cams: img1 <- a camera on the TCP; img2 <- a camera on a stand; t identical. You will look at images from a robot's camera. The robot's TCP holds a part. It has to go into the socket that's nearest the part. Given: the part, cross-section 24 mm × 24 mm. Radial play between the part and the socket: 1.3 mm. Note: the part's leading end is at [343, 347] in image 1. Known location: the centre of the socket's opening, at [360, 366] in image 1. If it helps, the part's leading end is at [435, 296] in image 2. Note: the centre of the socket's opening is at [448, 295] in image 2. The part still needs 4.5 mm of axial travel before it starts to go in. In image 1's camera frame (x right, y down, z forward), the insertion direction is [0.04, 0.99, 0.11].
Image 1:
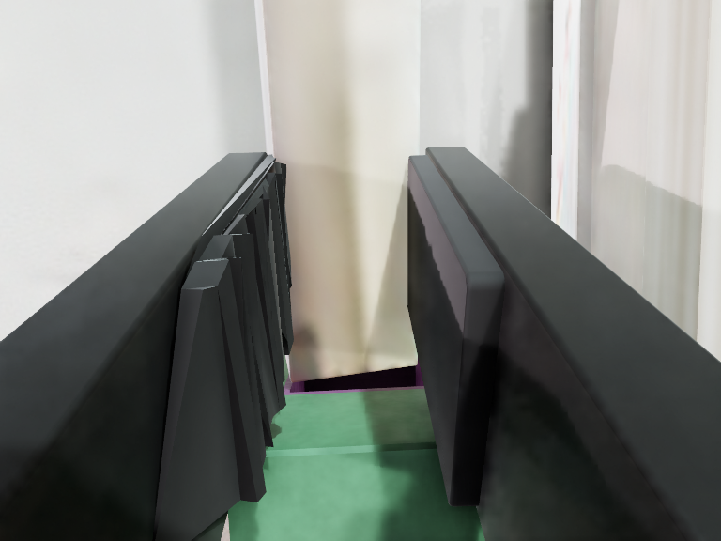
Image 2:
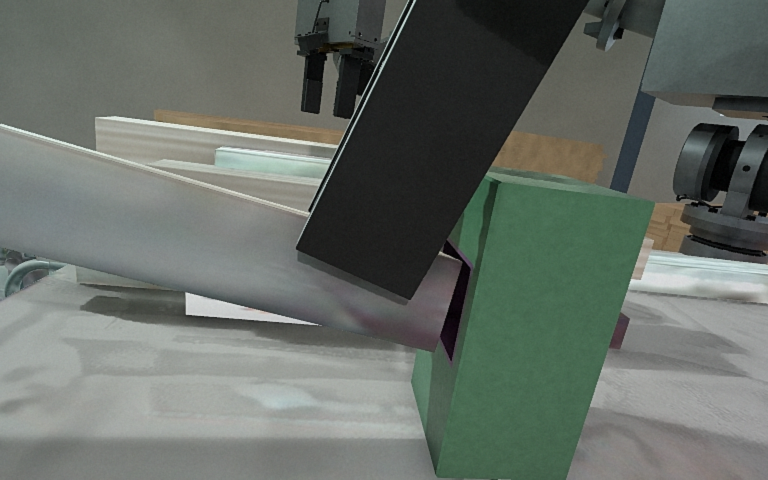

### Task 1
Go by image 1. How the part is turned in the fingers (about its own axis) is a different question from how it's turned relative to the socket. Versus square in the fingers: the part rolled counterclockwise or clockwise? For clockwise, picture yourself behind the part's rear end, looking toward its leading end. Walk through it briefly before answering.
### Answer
Across its leading end, its midline runs from [284, 354] to [398, 340]
Square in the fingers, that would run from [285, 349] to [401, 345]
So it's rolled about 13° counterclockwise
Answer: Counterclockwise
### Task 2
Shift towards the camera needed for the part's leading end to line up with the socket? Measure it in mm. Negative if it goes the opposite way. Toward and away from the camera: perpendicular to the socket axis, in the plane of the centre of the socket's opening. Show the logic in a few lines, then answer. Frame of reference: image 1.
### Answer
Image 1: leading end at [343, 347], socket at [360, 366]
Image 2: leading end at [435, 296], socket at [448, 295]
Let g be the gap along the axis, d the offset away from image 1's camera, and s the offset to the right in image 1
s ≈ -3.4 mm
In image 1 it looks 4.0 mm out along the axis: 0.95 g + 0.3 d + 0.01 s = 4.0
In image 2 it looks 0.7 mm across the axis (down is positive): 0.92 d - 0.39 s = 0.7
Solving: g = 4.5 mm, d = -0.7 mm
Answer: -0.7
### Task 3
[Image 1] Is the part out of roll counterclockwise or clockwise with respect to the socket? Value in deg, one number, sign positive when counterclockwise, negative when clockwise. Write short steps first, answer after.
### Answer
Across its leading end, its midline runs from [284, 354] to [398, 340]
Matched to the socket, that would run from [285, 349] to [401, 345]
So it's rolled about 12° counterclockwise
Answer: +12
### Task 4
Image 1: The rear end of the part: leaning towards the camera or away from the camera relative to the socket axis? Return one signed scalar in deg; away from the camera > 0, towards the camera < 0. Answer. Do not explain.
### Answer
-10
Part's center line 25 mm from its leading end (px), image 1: [338, 228]
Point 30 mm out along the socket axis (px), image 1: [354, 222]
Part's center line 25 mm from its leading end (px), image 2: [349, 273]
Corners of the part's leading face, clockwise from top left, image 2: [436, 249], [463, 261], [435, 353], [413, 324]
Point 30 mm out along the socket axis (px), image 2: [343, 286]
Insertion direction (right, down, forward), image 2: [0.99, 0.10, 0.14]
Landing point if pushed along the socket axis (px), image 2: [451, 298]
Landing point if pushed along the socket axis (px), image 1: [344, 368]
